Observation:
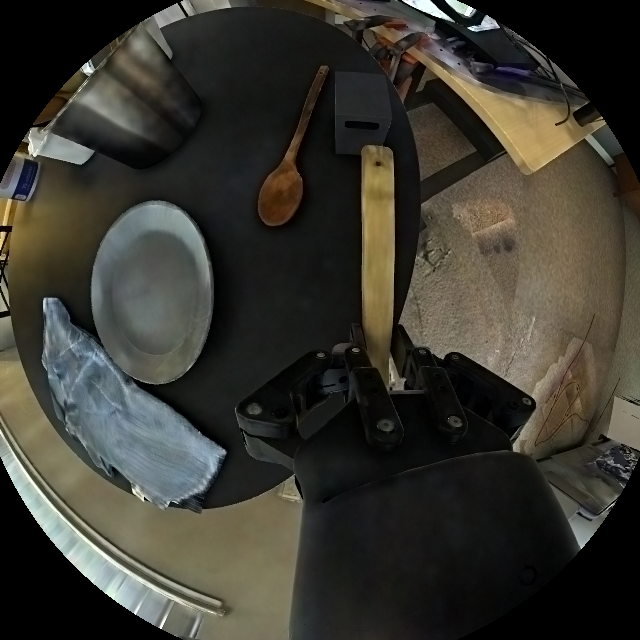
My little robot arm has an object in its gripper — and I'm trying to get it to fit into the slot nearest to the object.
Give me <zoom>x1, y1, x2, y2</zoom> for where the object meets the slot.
<zoom>270, 100, 460, 290</zoom>
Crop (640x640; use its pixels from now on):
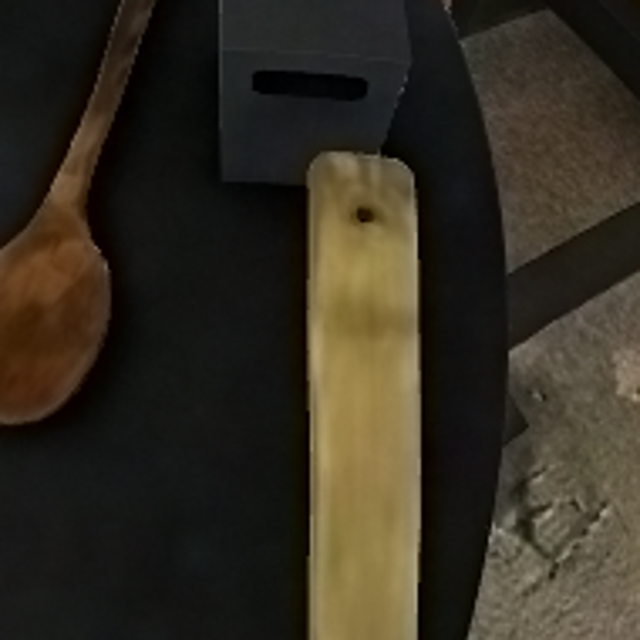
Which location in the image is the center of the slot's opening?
(309, 85)
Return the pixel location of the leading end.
(360, 159)
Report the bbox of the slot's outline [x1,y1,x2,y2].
[250, 70, 368, 100]
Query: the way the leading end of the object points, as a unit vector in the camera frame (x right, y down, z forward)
[0.04, -1.00, -0.07]
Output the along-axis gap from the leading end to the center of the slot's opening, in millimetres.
20
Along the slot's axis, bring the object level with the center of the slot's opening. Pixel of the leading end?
(355, 96)
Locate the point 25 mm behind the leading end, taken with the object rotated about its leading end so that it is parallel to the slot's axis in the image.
(366, 247)
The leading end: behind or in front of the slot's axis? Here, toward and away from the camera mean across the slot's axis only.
behind
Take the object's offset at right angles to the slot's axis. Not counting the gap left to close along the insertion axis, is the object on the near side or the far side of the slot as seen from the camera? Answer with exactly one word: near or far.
far
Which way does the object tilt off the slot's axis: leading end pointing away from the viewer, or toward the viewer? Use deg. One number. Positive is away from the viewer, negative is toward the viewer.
4
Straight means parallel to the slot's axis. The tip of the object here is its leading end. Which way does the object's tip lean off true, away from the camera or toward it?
Away
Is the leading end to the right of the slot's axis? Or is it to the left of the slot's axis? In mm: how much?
11 mm right
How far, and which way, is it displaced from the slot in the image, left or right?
11 mm right
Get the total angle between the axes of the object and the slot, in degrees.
4
